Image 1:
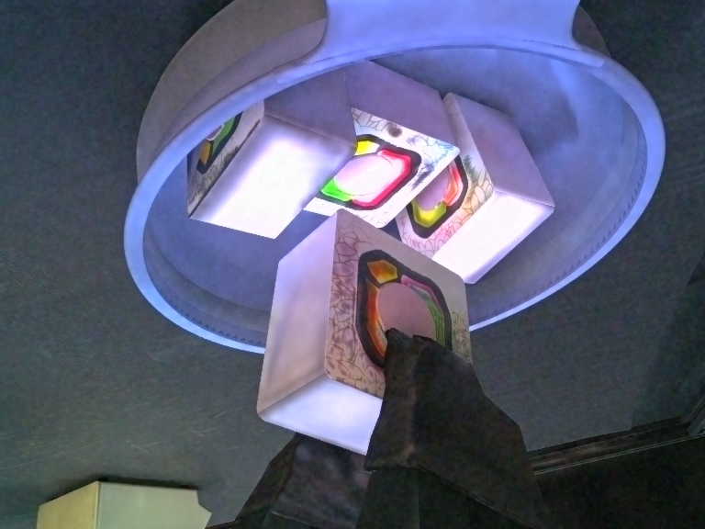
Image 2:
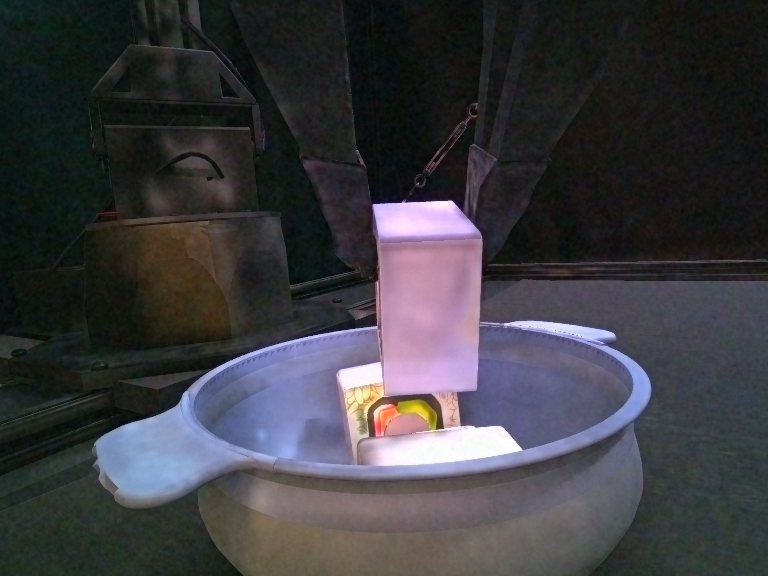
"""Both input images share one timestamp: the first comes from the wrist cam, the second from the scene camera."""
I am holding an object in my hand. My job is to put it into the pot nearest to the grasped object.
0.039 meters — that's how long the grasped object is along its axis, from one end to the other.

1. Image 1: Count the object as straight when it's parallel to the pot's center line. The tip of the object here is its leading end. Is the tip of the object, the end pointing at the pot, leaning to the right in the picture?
Yes
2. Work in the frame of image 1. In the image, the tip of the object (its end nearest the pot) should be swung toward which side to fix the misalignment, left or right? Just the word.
left
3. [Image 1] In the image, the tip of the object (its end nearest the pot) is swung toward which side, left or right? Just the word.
right
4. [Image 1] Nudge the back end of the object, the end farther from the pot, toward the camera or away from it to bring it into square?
Away from it
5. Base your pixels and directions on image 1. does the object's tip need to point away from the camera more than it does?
no
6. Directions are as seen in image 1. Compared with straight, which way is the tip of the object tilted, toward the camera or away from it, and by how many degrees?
Away from the camera, 9°
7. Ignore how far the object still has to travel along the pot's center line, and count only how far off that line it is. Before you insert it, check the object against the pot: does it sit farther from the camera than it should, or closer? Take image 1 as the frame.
Closer
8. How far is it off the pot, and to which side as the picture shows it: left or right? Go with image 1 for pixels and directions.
6.3 mm to the left
